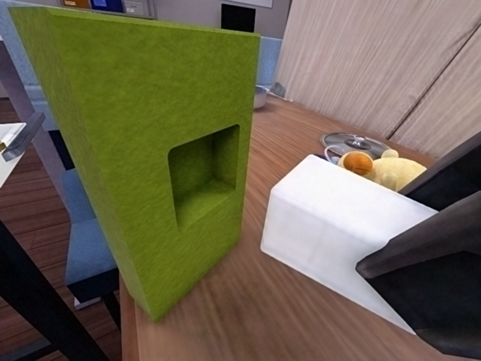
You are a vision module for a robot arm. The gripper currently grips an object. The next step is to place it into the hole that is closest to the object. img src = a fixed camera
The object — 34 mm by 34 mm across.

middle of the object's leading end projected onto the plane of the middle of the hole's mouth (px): (239, 178)
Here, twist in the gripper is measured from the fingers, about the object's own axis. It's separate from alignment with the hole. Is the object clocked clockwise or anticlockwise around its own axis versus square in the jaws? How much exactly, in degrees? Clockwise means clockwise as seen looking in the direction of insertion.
anticlockwise, 8 deg
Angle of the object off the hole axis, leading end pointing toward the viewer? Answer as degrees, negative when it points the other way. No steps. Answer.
0
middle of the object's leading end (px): (284, 200)
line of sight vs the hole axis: 54 deg
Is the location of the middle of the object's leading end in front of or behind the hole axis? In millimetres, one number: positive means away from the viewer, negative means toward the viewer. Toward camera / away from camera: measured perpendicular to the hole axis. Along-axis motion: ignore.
22
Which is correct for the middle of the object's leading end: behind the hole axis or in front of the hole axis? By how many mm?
behind, 22 mm
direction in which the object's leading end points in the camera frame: [-0.79, -0.40, 0.47]
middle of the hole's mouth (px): (210, 176)
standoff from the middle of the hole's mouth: 24 mm
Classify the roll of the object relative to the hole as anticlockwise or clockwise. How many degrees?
anticlockwise, 2 deg
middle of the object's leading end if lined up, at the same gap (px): (263, 204)
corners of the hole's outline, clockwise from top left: (166, 150), (240, 122), (235, 192), (178, 234)
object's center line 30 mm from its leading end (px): (358, 237)
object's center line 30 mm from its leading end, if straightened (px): (358, 236)
